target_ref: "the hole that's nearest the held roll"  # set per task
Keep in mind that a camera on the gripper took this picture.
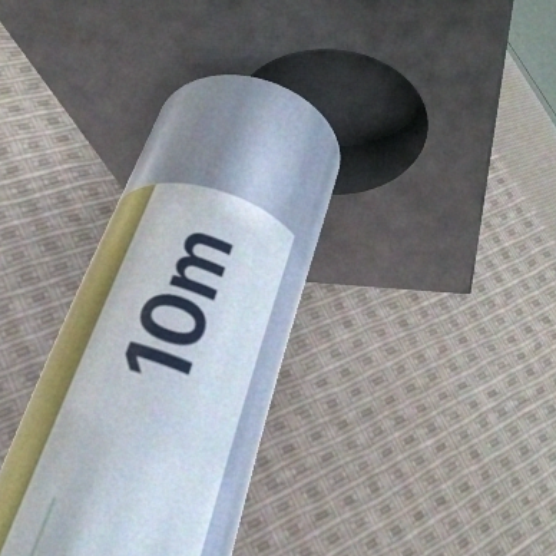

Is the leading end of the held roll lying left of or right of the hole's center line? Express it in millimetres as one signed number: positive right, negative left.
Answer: -13.9

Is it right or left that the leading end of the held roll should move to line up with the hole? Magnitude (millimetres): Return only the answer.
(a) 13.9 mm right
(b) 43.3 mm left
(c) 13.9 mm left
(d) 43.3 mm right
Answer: a

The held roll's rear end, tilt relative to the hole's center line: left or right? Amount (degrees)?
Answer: Left, 1 degree

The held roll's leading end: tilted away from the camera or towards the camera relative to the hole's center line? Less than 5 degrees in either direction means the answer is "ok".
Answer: ok
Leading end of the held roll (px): (246,148)
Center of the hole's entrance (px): (321,133)
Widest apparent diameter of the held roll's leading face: 187 px
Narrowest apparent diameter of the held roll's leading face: 131 px
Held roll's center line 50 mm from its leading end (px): (165,373)
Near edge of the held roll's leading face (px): (261,72)
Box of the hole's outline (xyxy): [229, 49, 428, 194]

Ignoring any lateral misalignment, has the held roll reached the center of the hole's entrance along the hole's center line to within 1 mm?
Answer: No
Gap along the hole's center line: 8.0 mm
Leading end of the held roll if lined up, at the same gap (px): (313,163)
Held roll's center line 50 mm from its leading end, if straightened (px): (170,375)
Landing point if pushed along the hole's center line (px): (255,119)
